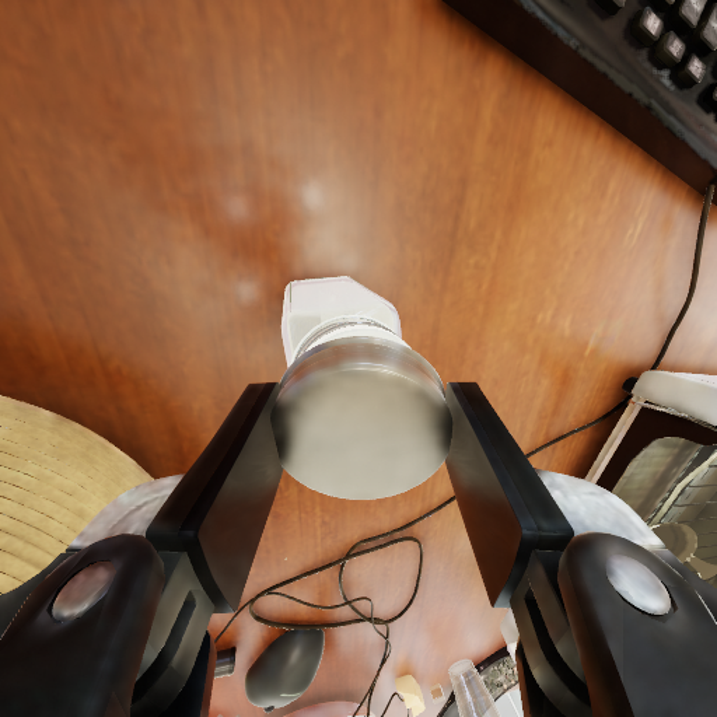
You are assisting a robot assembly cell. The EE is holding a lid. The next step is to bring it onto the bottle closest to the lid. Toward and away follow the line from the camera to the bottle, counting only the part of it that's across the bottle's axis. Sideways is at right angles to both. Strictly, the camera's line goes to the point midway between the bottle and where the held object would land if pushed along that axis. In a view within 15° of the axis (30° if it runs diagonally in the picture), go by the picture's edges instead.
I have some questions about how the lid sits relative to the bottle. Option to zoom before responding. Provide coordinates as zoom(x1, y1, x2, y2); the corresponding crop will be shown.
zoom(240, 250, 510, 520)
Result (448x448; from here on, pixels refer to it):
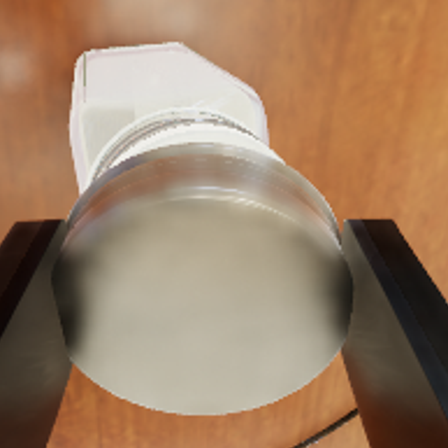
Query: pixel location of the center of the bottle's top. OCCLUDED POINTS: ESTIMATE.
(201, 241)
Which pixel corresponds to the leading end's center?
(201, 266)
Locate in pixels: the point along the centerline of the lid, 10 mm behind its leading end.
(200, 312)
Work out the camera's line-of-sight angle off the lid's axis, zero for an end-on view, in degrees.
40
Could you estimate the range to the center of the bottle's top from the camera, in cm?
8.2 cm
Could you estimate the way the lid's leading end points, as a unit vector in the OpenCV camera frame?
[0.01, -0.49, 0.87]
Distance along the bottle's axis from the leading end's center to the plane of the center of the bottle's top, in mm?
6.8 mm
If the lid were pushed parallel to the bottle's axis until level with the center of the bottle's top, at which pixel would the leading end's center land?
(192, 245)
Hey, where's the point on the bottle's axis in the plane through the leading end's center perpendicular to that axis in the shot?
(210, 262)
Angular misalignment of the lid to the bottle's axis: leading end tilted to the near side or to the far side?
Near side
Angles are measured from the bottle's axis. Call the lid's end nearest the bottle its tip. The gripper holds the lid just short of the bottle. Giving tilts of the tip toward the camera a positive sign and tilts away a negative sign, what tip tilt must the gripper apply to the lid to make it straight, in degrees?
-2°
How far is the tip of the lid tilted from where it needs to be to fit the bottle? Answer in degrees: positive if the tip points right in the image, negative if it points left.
+15°
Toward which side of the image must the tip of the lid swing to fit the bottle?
Left
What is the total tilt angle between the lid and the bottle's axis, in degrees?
15
